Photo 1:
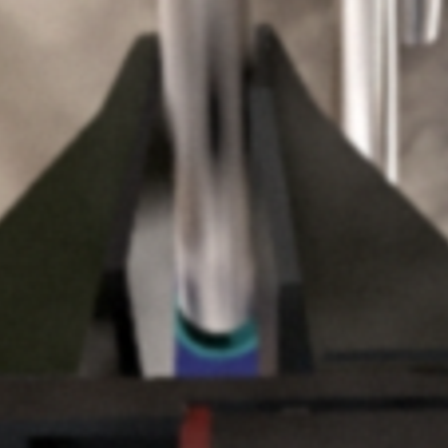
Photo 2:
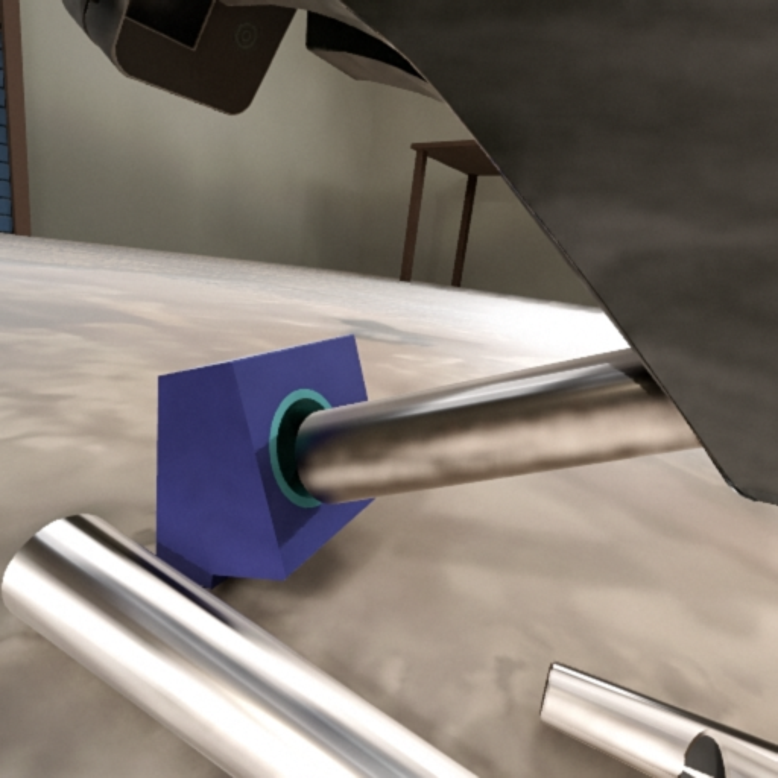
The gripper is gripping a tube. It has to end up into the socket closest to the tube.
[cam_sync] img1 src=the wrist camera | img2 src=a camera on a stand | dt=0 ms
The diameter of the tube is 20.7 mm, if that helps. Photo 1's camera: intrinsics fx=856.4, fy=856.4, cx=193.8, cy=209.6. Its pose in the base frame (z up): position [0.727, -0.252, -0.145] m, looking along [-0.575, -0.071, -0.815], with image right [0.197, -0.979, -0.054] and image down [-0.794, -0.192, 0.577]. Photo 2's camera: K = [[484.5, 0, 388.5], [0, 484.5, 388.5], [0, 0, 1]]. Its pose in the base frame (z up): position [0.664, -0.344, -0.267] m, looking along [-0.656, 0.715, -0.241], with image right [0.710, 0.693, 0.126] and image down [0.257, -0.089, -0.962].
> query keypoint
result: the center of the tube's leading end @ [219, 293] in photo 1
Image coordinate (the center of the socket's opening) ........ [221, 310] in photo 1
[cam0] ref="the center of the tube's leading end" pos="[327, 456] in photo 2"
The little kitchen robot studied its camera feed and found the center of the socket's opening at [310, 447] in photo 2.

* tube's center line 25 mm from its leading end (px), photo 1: [217, 249]
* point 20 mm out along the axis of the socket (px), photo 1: [213, 269]
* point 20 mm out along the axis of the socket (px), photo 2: [387, 441]
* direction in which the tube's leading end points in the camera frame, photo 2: [-0.82, 0.21, 0.54]
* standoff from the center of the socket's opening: 4 mm
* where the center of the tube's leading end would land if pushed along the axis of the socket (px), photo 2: [313, 457]
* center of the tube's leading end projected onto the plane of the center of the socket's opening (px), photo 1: [220, 301]
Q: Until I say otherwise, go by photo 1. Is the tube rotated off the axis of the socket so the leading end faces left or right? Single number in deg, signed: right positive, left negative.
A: -3
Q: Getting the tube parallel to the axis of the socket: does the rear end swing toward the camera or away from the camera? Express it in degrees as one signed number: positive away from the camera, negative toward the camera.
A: 7
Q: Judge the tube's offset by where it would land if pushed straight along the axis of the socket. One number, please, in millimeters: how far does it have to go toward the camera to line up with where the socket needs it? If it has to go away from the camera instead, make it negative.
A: +3 mm
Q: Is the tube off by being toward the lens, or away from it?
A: Away from the lens, 3 mm.
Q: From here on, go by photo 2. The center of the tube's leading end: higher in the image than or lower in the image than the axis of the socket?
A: lower
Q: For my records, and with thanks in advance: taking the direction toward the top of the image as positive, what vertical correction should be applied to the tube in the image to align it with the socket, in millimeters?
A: +2 mm
